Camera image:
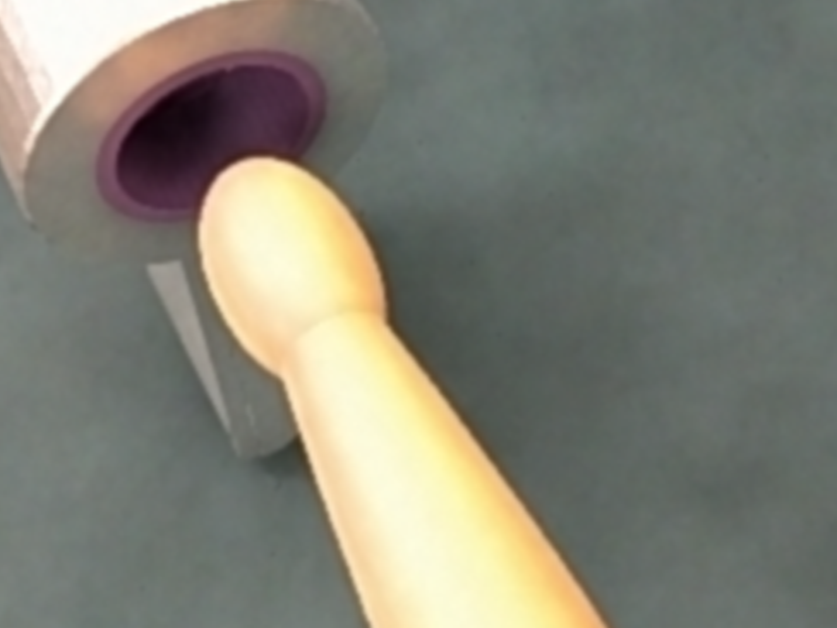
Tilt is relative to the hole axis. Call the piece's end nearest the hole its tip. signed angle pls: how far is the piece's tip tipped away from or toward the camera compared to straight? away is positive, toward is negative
+2°
